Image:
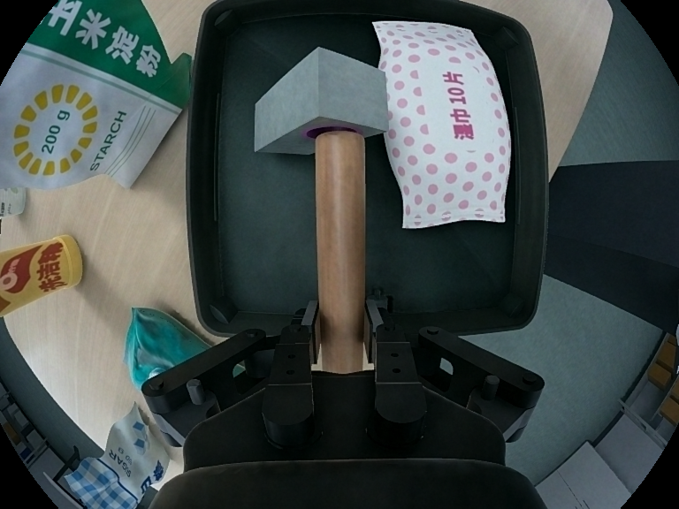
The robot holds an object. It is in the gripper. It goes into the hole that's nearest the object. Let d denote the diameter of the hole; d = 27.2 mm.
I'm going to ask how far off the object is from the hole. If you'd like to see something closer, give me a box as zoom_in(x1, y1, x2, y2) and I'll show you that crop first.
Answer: zoom_in(220, 100, 460, 340)
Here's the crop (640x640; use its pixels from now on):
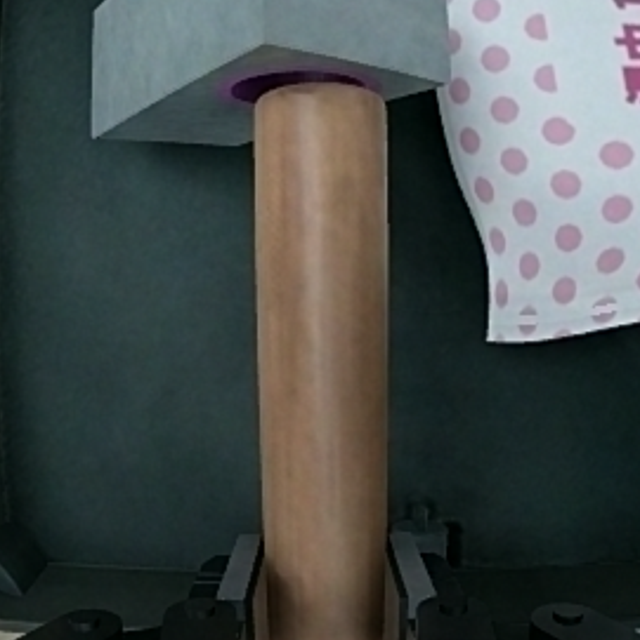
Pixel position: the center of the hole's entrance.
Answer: (298, 90)
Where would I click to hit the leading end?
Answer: (319, 97)
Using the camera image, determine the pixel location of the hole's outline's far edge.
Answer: (299, 106)
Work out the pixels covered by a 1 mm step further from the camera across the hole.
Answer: 1.3
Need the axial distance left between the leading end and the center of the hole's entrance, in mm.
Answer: 2.5 mm
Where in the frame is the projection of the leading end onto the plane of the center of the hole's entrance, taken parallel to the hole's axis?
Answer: (319, 85)
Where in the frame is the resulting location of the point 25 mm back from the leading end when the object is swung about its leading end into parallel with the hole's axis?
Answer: (322, 222)
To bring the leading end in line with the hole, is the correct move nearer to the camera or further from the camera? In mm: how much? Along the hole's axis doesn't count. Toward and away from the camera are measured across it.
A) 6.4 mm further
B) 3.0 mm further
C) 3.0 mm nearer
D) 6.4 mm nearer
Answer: B
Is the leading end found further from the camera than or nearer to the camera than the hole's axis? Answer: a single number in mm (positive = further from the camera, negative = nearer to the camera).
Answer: -3.0
